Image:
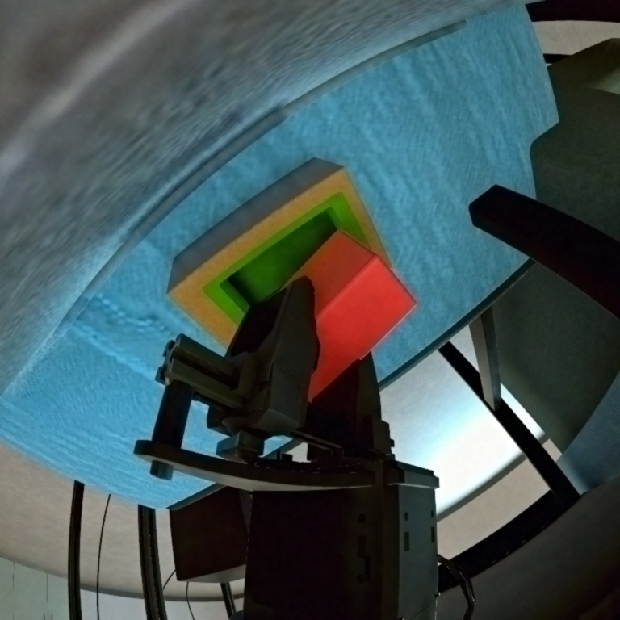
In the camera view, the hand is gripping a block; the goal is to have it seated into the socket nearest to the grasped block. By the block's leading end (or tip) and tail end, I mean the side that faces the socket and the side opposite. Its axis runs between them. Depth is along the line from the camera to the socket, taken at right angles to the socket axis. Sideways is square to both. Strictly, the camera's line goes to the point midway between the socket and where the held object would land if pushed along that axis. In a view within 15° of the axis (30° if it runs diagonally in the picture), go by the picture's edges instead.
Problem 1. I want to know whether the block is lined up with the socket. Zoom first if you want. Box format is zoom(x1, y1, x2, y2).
zoom(200, 160, 440, 400)
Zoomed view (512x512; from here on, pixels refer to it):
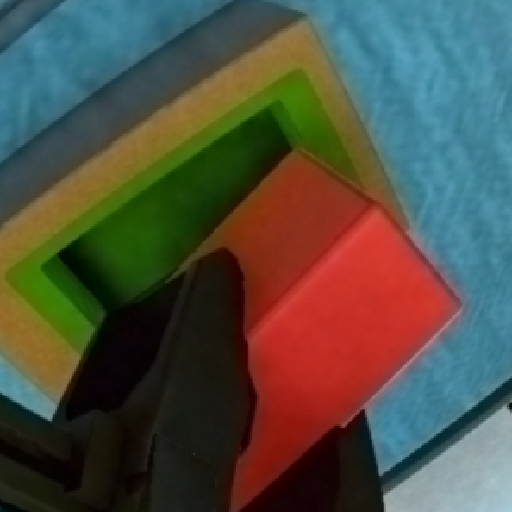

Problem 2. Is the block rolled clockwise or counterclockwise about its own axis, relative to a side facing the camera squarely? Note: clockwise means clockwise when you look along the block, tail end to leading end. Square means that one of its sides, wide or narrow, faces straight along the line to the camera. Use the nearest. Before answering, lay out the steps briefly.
Across its leading end, its midline runs from [133, 407] to [342, 193]
Square to the camera, that would run from [109, 387] to [360, 220]
So it's rolled about 14° counterclockwise
Answer: Counterclockwise

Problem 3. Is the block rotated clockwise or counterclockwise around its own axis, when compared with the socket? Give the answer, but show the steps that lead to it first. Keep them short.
Across its leading end, its midline runs from [133, 407] to [342, 193]
Matched to the socket, that would run from [113, 391] to [358, 215]
So it's rolled about 12° counterclockwise
Answer: Counterclockwise

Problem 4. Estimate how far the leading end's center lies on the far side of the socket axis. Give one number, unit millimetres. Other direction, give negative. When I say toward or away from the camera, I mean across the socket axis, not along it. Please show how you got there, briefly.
Leading end at [234, 303], socket at [194, 233]
Gap along the axis ≈ 19.3 mm
Pushed straight in, it lands at [208, 258]
Its miss has a component of 28.5 px away from the camera
Scale that way ≈ 3.96 px/mm
Offset = 28.5 / 3.96 = 7.2 mm
Answer: +7.2
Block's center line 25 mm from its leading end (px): [283, 375]
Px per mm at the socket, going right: 4.7
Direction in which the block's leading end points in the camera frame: [-0.32, -0.50, 0.81]
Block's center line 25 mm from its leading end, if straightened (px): [279, 381]
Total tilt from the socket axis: 3°
